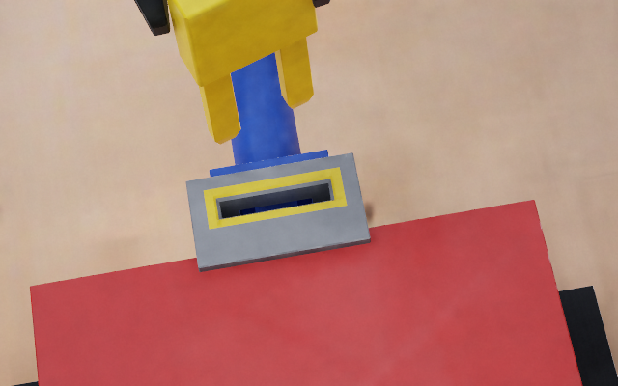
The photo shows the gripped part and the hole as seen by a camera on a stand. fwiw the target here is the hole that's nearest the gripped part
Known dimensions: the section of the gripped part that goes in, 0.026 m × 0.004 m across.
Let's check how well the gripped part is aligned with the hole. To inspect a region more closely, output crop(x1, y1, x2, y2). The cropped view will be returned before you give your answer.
crop(60, 0, 400, 340)
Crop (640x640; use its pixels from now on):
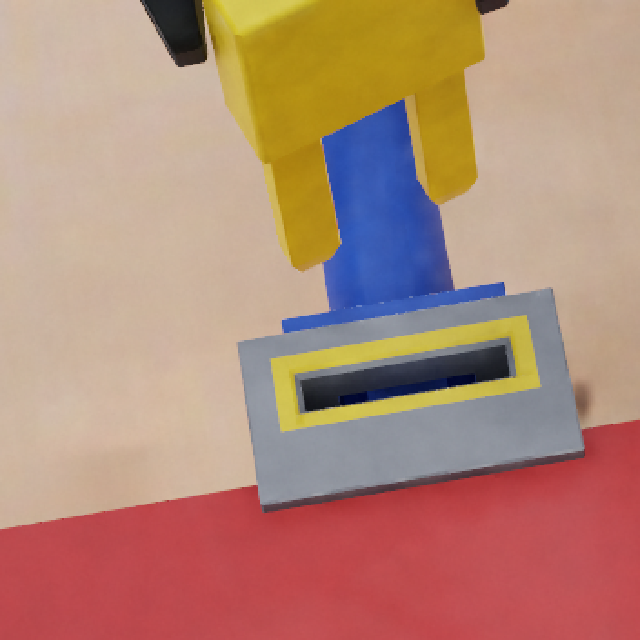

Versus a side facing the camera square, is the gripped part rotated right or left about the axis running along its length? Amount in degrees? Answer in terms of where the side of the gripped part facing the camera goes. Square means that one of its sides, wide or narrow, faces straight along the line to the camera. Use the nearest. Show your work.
Across its lower end, its midline runs from (294, 270) to (469, 185)
Square to the camera, that would run from (285, 244) to (479, 210)
So it's rolled about 19° right
Answer: Right, 19 degrees

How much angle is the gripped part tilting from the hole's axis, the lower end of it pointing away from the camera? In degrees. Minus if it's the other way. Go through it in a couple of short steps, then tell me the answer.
Lower end at (382, 227)
30 mm back along its center line: (359, 95)
If it were straight, that would be at (356, 71)
The difference has a component of 23.7 px toward the camera
At about 6.39 px/mm, that's 23.7 / 6.39 = 3.7 mm
Its tail end leans asin(3.7 / 30) = 7° that way, so its lower end points away from the camera
Answer: 7

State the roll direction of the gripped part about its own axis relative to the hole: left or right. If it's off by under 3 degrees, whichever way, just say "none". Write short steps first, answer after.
Across its lower end, its midline runs from (294, 270) to (469, 185)
Matched to the hole, that would run from (285, 244) to (479, 210)
So it's rolled about 19° right
Answer: Right

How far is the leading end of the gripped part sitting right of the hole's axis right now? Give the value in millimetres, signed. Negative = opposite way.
0.3

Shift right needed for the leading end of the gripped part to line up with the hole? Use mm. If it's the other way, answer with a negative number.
-0.3

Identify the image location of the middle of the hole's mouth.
(404, 373)

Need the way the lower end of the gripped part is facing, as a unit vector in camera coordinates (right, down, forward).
[0.07, 0.49, 0.87]

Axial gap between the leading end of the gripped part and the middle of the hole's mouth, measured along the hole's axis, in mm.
30.0 mm

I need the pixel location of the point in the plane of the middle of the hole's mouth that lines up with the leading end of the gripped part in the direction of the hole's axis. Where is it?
(406, 371)
